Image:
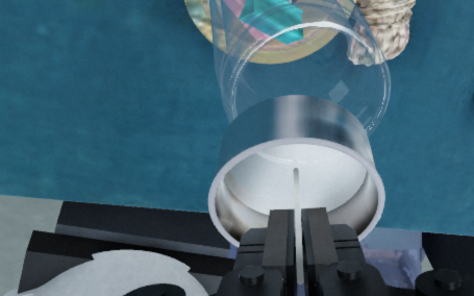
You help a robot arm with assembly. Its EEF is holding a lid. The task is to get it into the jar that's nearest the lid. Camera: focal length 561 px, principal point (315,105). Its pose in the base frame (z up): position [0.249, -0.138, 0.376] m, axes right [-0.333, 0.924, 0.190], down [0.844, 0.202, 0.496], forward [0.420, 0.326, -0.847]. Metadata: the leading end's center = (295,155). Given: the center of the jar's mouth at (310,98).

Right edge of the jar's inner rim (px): (381,75)
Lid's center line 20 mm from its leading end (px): (297,201)
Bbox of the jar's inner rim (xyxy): [235, 29, 382, 160]
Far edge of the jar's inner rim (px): (328,156)
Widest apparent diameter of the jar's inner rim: 149 px
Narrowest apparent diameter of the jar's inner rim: 128 px
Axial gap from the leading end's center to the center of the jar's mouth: 30.0 mm
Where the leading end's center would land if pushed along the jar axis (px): (282,107)
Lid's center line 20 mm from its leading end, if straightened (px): (306,194)

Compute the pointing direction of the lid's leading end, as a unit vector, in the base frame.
[-0.16, 0.08, -0.98]

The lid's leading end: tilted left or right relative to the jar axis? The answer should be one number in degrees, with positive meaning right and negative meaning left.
9

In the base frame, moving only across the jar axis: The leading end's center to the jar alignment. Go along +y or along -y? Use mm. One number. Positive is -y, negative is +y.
-9.0

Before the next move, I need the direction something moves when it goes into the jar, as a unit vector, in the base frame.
[0.00, 0.00, -1.00]

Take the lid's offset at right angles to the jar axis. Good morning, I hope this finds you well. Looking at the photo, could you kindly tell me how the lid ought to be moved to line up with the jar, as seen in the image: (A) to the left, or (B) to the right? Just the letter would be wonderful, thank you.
B

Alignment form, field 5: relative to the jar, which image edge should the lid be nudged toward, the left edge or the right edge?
Right edge

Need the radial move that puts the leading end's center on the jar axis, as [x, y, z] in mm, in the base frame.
[-6.0, 9.0, 0.0]

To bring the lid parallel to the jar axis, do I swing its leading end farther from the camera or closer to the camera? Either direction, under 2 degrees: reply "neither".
Farther

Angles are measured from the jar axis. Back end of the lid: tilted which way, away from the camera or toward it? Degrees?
Away from the camera, 5°
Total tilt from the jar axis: 10 degrees
